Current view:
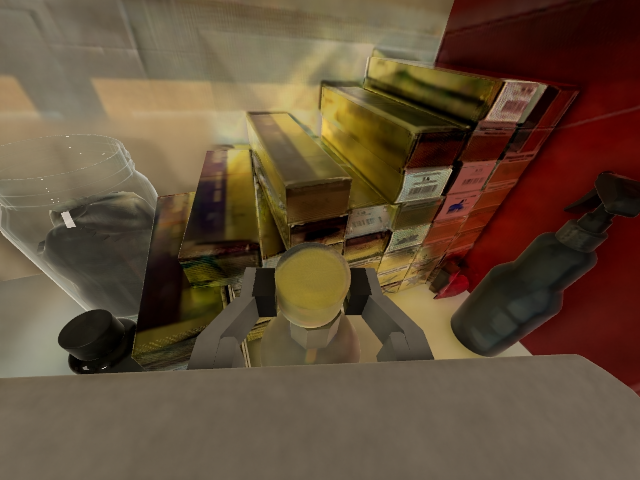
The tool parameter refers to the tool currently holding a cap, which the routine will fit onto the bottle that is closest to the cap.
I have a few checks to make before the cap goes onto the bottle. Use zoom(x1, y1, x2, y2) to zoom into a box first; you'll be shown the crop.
zoom(250, 230, 390, 370)
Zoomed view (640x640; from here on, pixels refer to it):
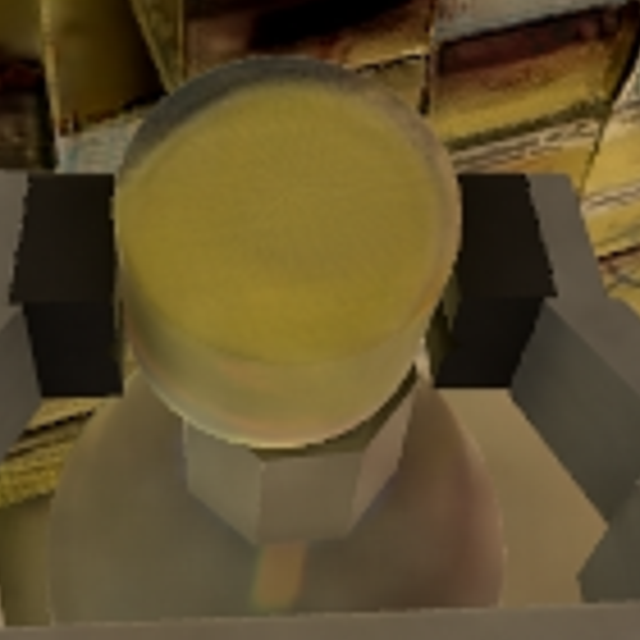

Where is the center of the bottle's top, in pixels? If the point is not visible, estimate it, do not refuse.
x=298, y=348

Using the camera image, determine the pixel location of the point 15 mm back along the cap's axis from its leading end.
x=283, y=237

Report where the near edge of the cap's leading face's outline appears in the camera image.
x=258, y=451

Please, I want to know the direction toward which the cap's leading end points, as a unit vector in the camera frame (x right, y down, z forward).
[-0.09, 0.61, 0.79]

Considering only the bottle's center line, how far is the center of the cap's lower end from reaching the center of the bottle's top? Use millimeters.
6 mm

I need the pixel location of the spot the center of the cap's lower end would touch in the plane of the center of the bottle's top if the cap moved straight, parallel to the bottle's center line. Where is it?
x=272, y=328

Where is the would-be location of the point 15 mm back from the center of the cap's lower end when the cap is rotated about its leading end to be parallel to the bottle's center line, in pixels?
x=281, y=215

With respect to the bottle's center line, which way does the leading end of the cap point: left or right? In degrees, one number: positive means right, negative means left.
-2

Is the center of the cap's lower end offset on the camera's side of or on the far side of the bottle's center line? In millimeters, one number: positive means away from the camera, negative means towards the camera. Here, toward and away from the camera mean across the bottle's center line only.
+2

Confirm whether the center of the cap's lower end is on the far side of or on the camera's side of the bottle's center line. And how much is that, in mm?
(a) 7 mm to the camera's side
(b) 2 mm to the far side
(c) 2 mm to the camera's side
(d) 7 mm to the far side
b

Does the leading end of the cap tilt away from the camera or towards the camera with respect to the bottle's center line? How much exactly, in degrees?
10 degrees away

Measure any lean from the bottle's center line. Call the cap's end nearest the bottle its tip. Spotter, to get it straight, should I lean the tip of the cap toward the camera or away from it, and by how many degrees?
Toward the camera, 10°

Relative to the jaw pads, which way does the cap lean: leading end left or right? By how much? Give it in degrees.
0 degrees

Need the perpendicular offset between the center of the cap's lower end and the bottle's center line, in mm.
4
